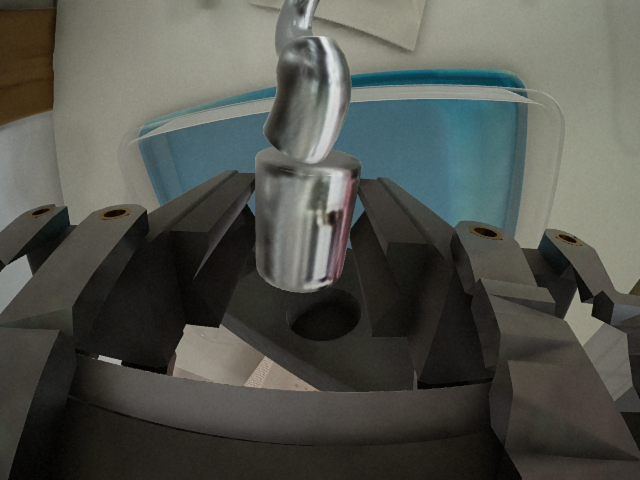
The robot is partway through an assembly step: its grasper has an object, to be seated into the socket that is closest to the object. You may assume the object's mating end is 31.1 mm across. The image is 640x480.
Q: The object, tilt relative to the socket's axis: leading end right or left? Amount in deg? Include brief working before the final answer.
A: Leading end at [299, 265]
50 mm back along its center line: [312, 124]
If it were straight, that would be at [279, 126]
The difference has a component of 33.4 px right
At about 3.46 px/mm, that's 33.4 / 3.46 = 9.7 mm
Its tail end leans asin(9.7 / 50) = 11° that way, so its leading end points left
So: 11° left
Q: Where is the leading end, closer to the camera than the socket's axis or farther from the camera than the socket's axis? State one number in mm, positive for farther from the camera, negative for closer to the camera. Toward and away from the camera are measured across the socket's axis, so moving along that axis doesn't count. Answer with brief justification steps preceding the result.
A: Leading end at [299, 265], socket at [323, 312]
Gap along the axis ≈ 31.3 mm
Pushed straight in, it lands at [308, 324]
Its miss has a component of 9.9 px closer to the camera
Scale that way ≈ 1.67 px/mm
Offset = 9.9 / 1.67 = 5.9 mm
So: -5.9
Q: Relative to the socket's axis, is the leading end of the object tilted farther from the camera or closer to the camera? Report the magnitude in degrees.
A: 1° closer
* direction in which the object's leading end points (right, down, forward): [-0.11, 0.86, 0.50]
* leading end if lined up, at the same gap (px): [317, 253]
